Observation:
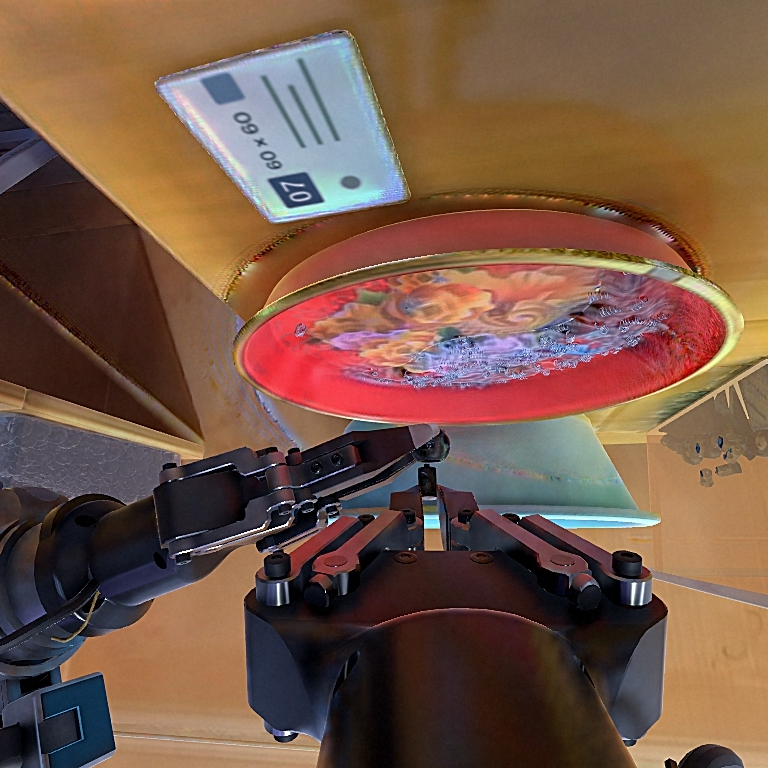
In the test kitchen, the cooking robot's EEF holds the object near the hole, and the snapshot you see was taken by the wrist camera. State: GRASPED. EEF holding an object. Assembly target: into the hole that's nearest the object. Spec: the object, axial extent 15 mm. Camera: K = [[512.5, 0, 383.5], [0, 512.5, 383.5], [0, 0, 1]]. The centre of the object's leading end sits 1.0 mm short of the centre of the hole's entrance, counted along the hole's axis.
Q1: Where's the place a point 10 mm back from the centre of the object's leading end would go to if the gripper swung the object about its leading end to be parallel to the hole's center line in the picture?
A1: [427, 486]
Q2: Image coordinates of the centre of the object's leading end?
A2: [426, 464]
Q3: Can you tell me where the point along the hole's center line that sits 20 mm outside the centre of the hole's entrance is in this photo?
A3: [431, 507]
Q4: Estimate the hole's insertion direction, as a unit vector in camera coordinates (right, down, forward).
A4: [0.00, -0.96, 0.29]
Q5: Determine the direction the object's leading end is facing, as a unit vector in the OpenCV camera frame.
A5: [0.00, -0.92, 0.40]
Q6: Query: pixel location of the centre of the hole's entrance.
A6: [430, 461]
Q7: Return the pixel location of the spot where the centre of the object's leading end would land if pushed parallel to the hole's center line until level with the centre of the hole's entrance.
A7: [426, 461]
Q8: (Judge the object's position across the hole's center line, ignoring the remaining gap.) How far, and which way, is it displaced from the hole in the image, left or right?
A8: 1.7 mm left
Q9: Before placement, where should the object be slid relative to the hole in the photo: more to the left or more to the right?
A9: It should be slid more to the right.
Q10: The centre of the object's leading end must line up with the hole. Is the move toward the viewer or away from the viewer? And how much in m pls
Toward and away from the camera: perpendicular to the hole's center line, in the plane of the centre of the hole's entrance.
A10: Hard to tell from this view: somewhere between 0.0070 m toward and 0.0070 m away. A closer look or another angle would help.
